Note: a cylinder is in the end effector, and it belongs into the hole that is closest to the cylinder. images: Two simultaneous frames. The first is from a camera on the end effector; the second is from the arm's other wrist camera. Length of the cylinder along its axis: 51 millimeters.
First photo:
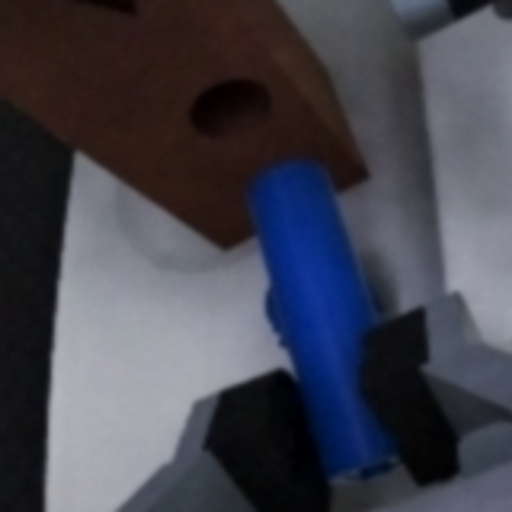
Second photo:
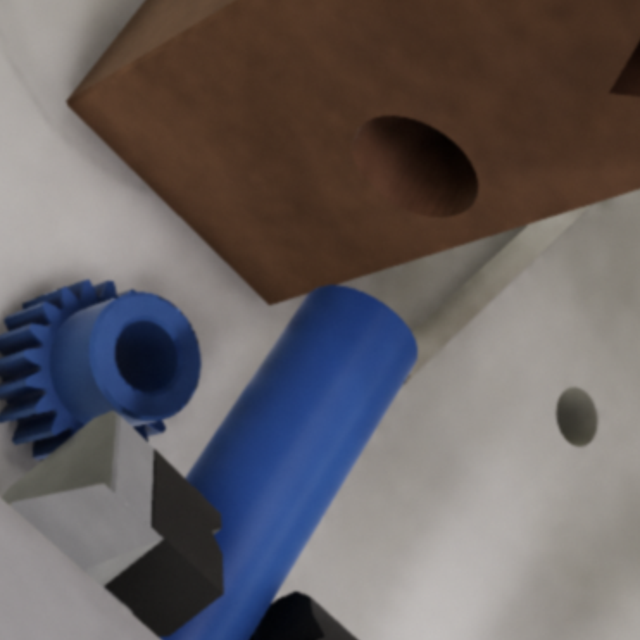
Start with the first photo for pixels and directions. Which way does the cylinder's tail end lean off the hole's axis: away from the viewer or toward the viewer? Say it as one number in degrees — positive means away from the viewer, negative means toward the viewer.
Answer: 1.2
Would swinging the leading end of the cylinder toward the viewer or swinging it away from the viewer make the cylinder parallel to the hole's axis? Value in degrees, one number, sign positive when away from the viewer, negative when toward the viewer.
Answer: 1.2
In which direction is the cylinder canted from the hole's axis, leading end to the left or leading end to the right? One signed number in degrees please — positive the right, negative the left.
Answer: 1.1
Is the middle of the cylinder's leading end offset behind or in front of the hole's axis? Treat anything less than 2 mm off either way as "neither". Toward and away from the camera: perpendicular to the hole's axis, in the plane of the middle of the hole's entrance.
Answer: neither
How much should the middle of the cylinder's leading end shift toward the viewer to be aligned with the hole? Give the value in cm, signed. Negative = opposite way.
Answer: -0.02
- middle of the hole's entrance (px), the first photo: [231, 110]
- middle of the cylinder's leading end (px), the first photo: [287, 184]
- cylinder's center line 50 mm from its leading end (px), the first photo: [375, 470]
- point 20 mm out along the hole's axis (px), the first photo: [256, 196]
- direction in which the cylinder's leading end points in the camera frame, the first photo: [-0.29, -0.84, 0.46]
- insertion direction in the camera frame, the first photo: [-0.31, -0.82, 0.48]
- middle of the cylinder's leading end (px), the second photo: [362, 326]
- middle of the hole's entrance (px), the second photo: [414, 168]
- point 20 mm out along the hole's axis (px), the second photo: [338, 292]
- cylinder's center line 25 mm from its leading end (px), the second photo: [253, 497]
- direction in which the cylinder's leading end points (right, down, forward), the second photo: [0.47, -0.74, 0.48]
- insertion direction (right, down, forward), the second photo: [0.45, -0.75, 0.48]
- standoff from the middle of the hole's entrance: 1.97 cm
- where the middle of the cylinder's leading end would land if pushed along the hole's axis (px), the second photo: [434, 203]
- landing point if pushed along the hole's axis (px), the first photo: [260, 100]
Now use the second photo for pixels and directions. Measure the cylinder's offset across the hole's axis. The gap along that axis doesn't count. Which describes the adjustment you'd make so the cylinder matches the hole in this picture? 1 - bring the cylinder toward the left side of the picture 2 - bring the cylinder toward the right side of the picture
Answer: 1
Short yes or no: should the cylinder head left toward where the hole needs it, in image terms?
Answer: Yes
